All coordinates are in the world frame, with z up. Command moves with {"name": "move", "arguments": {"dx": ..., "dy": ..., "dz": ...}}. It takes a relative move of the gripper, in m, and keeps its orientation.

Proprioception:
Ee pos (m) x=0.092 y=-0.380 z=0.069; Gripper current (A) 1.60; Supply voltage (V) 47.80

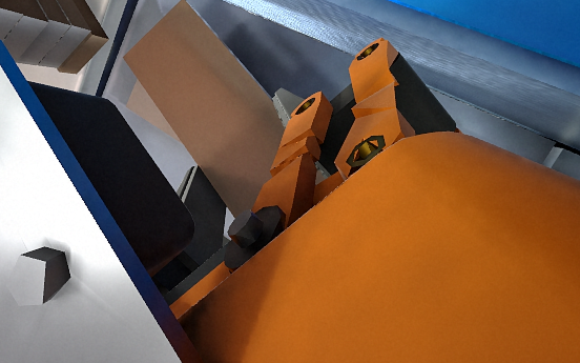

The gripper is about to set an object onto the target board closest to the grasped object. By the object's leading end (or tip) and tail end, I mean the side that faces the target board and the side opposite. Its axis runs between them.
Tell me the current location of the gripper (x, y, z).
x=0.092 y=-0.380 z=0.069
